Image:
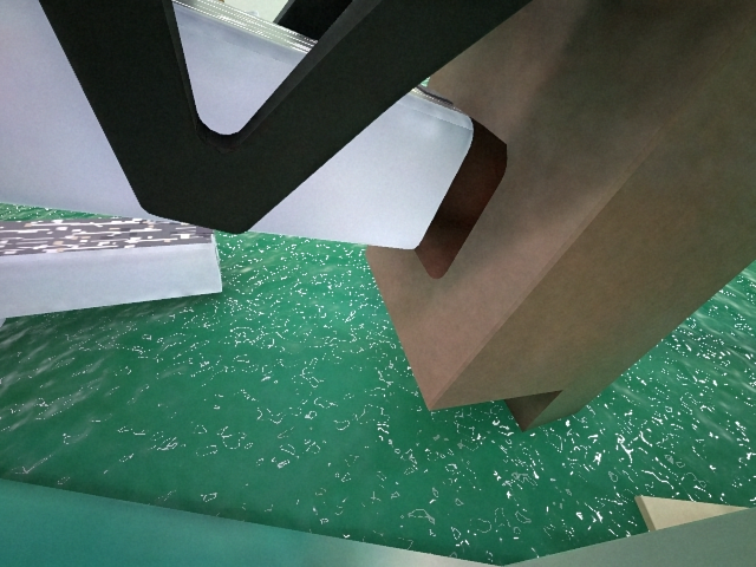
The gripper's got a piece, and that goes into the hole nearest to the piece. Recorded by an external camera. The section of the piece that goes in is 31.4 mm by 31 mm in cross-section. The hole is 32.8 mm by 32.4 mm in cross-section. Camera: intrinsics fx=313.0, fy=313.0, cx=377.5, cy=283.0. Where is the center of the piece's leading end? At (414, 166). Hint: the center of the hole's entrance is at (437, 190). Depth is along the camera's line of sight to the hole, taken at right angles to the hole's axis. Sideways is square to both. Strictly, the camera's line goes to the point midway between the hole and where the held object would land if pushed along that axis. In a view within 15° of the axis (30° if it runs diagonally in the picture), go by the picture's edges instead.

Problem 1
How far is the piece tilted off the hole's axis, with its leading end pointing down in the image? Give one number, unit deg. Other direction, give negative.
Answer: 1
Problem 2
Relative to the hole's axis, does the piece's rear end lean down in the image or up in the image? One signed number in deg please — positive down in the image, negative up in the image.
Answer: -1
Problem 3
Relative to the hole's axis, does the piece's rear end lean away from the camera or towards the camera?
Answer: Towards
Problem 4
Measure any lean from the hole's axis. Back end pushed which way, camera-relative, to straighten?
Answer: Away from the camera.
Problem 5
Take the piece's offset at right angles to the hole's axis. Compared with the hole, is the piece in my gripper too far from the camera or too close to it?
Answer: It's too far from the camera.
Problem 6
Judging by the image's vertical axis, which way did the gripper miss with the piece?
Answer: Up
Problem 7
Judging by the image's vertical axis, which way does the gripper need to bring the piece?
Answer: Down
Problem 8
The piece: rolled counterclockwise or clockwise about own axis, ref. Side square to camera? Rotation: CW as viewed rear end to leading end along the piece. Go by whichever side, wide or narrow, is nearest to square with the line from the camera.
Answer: Clockwise
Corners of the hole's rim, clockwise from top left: (439, 95), (519, 149), (436, 288), (392, 213)
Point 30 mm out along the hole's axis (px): (310, 164)
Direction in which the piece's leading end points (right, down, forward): [0.89, 0.05, 0.46]
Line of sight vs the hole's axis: 57°
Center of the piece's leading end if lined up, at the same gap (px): (421, 187)
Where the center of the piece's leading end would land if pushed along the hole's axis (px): (430, 170)
